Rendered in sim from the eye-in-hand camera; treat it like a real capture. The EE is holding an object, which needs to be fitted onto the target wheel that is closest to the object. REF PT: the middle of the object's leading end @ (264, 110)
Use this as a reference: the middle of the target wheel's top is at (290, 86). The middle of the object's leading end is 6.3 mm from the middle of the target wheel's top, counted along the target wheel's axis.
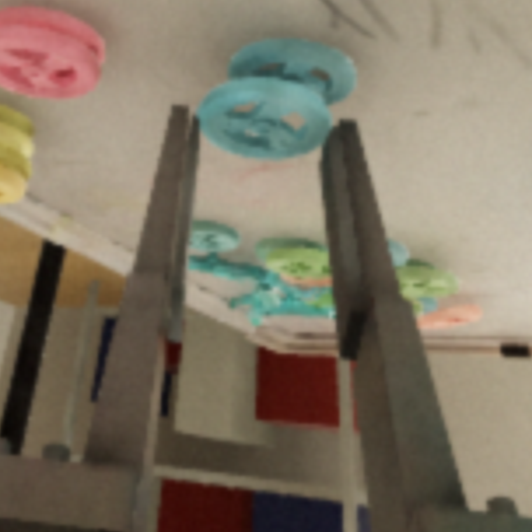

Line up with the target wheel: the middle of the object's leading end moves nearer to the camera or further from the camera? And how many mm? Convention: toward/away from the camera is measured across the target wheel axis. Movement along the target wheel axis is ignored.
0.2 mm nearer

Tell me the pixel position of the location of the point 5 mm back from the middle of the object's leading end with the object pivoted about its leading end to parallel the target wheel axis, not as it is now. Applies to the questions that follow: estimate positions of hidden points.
(263, 132)

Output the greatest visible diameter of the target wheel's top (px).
127

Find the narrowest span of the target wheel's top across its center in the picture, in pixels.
57

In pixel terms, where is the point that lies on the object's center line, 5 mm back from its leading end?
(263, 130)

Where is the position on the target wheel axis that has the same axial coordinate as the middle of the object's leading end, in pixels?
(290, 111)

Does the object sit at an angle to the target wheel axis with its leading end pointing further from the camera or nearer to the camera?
further

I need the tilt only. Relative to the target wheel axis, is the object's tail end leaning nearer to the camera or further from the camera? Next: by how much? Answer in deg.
7° nearer

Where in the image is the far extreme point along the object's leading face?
(264, 143)

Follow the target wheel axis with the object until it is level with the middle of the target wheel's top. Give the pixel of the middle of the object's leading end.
(264, 84)
